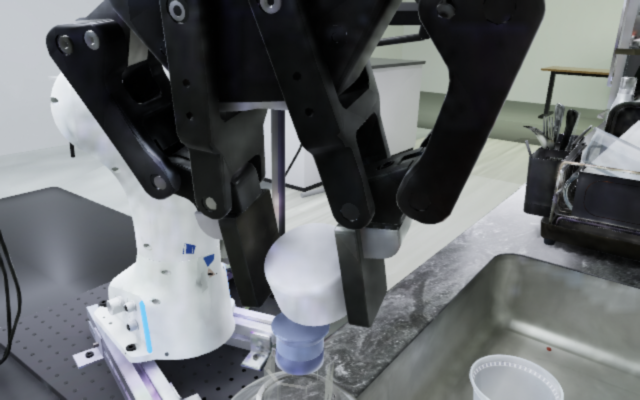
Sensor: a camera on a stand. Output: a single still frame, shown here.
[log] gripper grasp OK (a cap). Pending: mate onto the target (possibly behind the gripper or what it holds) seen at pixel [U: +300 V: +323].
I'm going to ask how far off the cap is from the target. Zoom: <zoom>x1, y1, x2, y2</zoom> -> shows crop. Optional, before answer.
<zoom>250, 220, 410, 380</zoom>
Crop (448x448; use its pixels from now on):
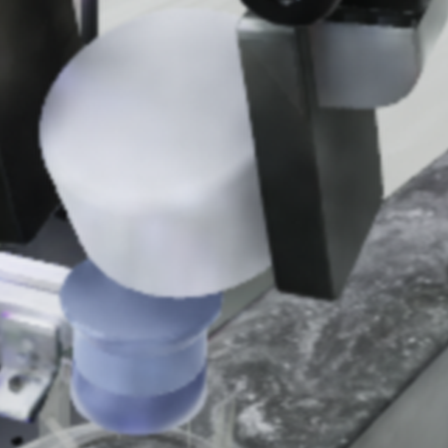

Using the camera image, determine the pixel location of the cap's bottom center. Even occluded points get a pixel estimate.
(196, 188)

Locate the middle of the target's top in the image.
(141, 289)

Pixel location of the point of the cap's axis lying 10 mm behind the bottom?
(178, 139)

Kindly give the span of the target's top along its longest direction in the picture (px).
163

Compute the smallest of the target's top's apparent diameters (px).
94

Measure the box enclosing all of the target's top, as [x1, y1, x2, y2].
[59, 245, 222, 338]

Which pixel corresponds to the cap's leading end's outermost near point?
(209, 295)

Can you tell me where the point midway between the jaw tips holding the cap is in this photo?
(192, 221)

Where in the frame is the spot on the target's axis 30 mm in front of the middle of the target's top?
(143, 73)

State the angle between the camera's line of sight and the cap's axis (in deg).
39

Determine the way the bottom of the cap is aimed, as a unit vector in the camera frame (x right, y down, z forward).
[0.22, 0.72, 0.66]

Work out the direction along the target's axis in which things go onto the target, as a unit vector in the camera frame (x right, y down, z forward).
[-0.02, 0.94, 0.33]

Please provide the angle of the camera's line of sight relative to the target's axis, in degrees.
56

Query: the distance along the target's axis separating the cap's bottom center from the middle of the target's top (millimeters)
11.6

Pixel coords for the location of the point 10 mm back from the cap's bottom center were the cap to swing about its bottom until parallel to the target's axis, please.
(198, 117)

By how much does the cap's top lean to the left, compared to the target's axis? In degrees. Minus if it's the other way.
14

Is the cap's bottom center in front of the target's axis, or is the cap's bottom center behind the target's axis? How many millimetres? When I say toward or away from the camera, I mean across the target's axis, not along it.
5.2 mm behind

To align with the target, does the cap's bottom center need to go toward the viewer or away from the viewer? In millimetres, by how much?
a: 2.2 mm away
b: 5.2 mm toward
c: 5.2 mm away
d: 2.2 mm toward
b

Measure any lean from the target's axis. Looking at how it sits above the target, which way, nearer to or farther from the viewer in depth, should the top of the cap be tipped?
Away from the viewer

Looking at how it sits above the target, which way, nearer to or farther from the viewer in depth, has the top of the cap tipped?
Toward the viewer
